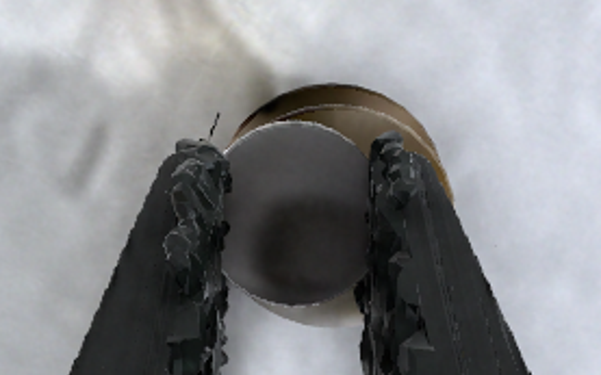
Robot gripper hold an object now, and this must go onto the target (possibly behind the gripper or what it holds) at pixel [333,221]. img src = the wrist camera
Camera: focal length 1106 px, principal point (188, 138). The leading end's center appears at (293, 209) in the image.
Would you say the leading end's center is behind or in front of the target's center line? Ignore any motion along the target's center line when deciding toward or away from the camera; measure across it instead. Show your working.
Leading end at (293, 209), target at (333, 221)
Gap along the axis ≈ 3.6 mm
Pushed straight on, it lands at (292, 195)
Its miss has a component of 28.8 px toward the viewer
Scale that way ≈ 9.46 px/mm
Offset = 28.8 / 9.46 = 3.0 mm
Final answer: in front
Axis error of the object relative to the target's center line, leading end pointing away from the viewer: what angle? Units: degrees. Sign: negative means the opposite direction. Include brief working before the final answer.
Leading end at (293, 209)
10 mm back along its center line: (295, 226)
If it were straight, that would be at (294, 254)
The difference has a component of 26.4 px toward the viewer
At about 10.69 px/mm, that's 26.4 / 10.69 = 2.5 mm
Its back end leans asin(2.5 / 10) = 14° that way, so its leading end points away from the viewer
Final answer: +14
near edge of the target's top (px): (325, 106)
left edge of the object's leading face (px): (203, 216)
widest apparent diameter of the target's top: 242 px
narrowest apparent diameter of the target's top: 221 px
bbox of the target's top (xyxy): [214, 107, 455, 328]
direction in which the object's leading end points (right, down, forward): [0.08, -0.08, 0.99]
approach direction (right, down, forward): [0.08, -0.32, 0.94]
